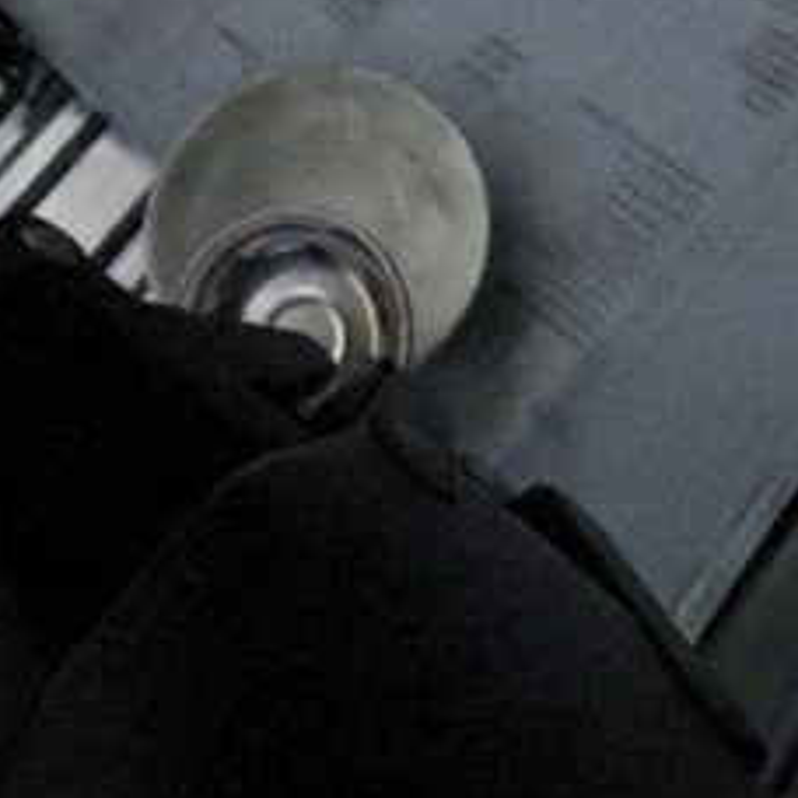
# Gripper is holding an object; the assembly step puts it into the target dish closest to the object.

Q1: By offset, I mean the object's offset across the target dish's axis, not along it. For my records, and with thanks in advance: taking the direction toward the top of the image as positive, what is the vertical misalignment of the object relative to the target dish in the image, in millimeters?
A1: -34.2 mm
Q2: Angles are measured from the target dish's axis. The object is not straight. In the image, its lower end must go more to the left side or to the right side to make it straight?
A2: left
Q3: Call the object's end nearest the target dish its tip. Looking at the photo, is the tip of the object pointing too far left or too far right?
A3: It's pointing too far right.
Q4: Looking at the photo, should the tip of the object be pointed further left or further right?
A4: It should be pointed further left.
